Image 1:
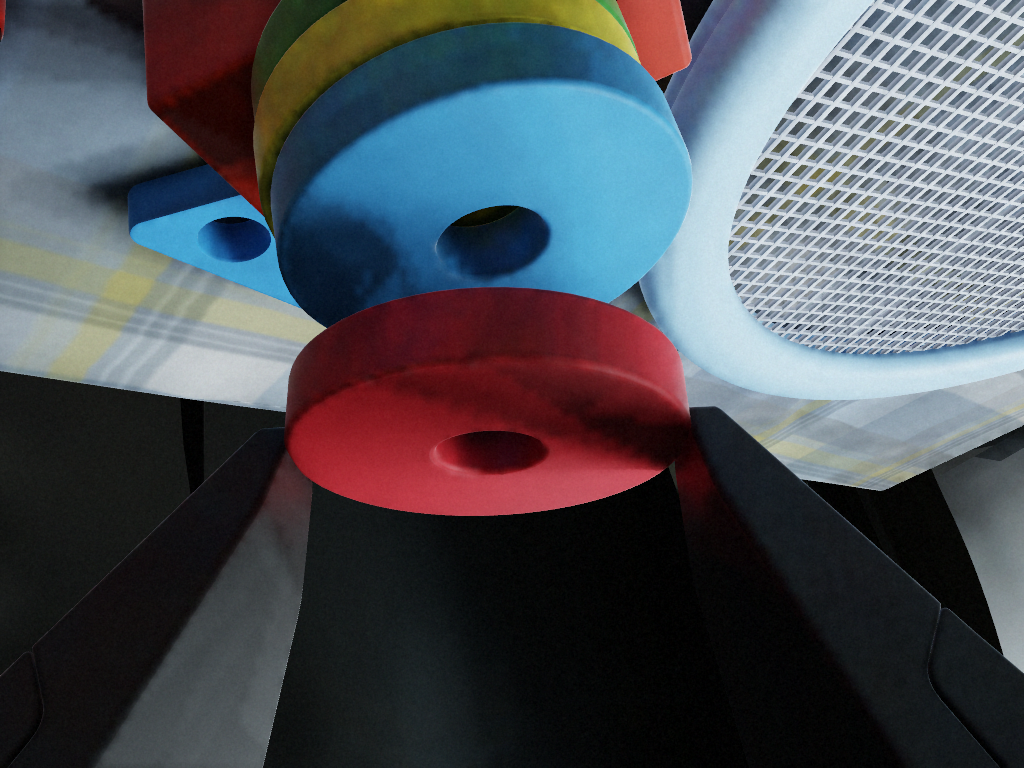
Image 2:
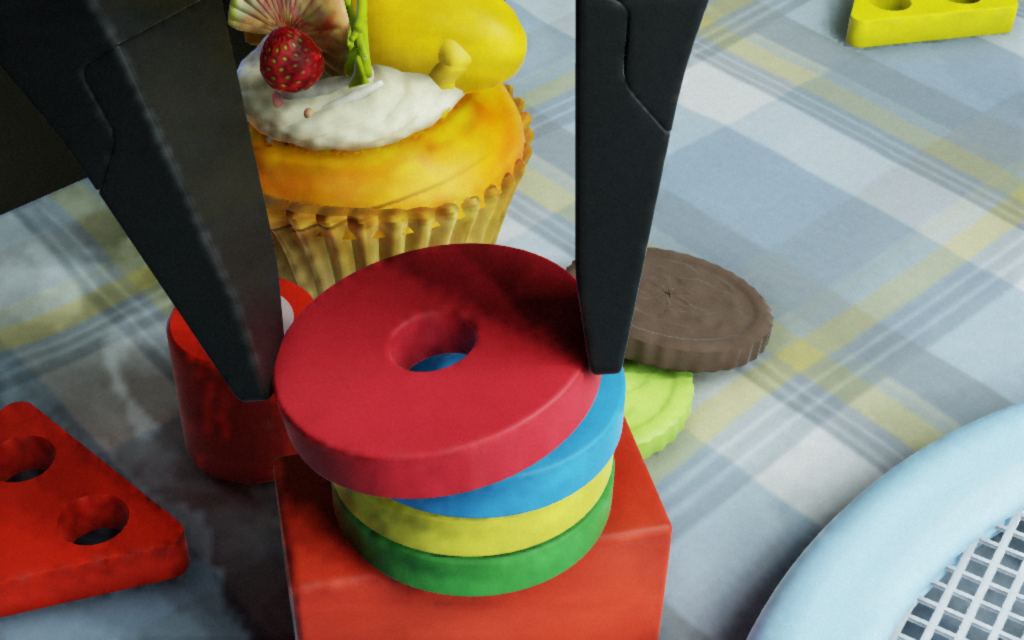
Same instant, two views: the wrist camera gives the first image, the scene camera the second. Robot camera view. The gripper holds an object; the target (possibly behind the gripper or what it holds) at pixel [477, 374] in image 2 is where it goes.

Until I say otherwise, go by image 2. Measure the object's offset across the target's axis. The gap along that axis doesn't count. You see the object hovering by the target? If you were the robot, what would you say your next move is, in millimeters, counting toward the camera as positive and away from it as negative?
-13.0 mm

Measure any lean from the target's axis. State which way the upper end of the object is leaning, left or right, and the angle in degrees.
Left, 11 degrees

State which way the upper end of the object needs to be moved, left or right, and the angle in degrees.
Right, 11 degrees

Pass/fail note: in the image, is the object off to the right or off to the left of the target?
Off to the left

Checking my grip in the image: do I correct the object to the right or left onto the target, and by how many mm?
Right, 4.9 mm

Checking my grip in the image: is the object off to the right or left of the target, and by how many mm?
Left, 4.9 mm
